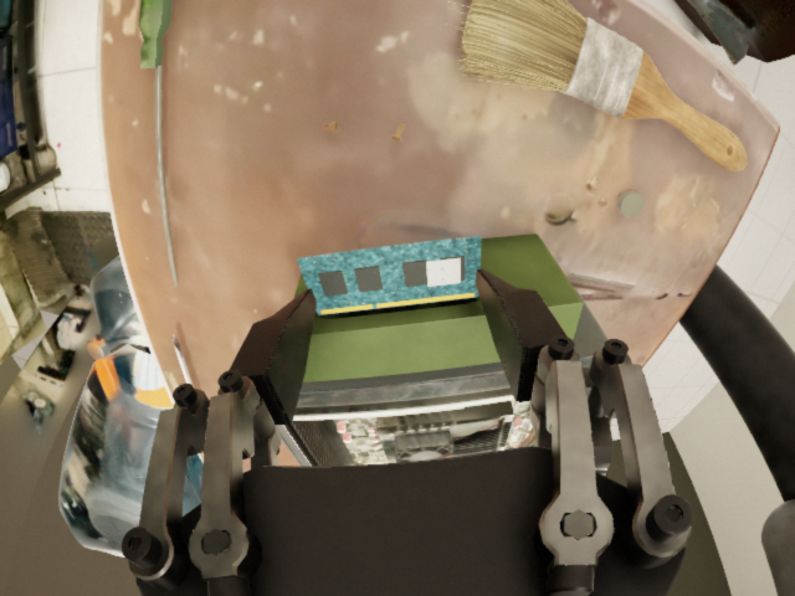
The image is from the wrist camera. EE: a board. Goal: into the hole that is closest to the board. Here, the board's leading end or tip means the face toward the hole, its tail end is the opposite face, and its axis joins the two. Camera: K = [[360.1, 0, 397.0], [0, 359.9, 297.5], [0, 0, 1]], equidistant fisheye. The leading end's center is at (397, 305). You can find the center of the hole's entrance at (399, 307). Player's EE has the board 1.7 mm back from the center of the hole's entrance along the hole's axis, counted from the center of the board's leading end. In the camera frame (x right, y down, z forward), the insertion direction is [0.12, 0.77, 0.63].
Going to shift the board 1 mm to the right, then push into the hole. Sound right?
Not yet. Swing the board's tail end 5° further from the camera, pivoting on its leading end. Then make that move, and slide it straight in.
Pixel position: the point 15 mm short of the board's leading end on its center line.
(392, 278)
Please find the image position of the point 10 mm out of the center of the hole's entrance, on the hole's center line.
(396, 289)
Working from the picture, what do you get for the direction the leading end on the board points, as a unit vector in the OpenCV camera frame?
[0.12, 0.71, 0.69]
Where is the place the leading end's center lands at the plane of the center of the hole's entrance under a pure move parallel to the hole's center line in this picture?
(397, 308)
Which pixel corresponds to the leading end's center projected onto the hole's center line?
(399, 304)
